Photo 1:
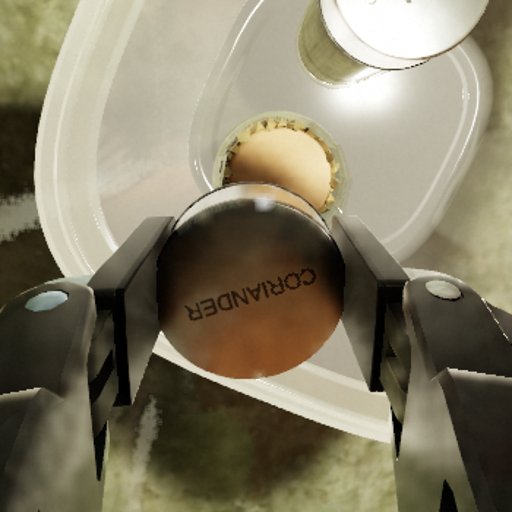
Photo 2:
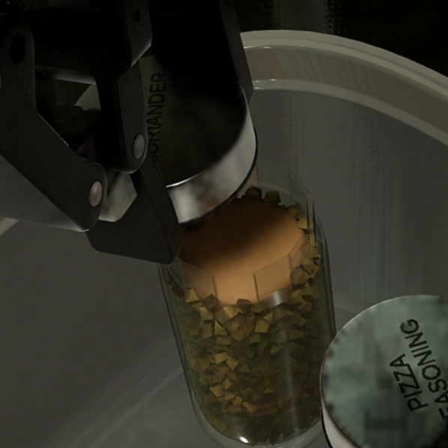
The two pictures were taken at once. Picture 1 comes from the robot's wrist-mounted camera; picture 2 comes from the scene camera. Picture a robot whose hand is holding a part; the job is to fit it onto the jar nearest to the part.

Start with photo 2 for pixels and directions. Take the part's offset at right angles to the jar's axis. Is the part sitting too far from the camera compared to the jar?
Yes
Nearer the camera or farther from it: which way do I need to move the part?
Nearer the camera.
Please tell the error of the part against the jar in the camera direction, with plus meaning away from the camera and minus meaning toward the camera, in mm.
+17.5 mm
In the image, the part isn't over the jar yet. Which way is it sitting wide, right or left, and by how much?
Left, 13.1 mm
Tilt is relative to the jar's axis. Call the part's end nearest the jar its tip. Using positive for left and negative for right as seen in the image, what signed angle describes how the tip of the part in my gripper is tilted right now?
-3°
